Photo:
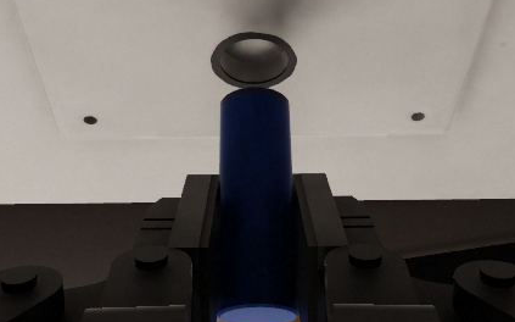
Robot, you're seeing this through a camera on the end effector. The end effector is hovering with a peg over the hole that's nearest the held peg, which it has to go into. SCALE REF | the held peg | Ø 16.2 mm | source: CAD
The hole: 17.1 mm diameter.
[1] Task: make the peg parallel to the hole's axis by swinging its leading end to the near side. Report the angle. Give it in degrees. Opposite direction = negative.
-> -8
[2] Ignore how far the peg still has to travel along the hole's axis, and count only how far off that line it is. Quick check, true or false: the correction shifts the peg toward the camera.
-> False
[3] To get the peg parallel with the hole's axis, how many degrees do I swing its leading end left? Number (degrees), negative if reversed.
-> 0
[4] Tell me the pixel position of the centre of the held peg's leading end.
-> (254, 103)
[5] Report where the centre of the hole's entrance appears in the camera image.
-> (254, 62)
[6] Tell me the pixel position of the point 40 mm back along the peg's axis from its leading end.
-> (257, 272)
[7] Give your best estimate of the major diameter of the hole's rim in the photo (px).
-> 68 px
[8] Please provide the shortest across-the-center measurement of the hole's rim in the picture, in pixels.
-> 44 px
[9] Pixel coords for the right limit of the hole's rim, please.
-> (288, 61)
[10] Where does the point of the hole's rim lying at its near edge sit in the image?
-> (253, 38)
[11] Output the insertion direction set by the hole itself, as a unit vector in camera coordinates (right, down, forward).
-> [-0.01, -0.75, 0.66]
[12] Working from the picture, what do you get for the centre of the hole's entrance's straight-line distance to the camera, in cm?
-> 18.7 cm
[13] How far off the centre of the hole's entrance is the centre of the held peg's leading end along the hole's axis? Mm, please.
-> 15.6 mm
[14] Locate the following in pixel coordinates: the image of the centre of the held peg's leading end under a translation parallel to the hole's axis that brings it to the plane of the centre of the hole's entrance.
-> (253, 54)
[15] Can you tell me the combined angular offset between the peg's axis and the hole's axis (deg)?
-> 8°
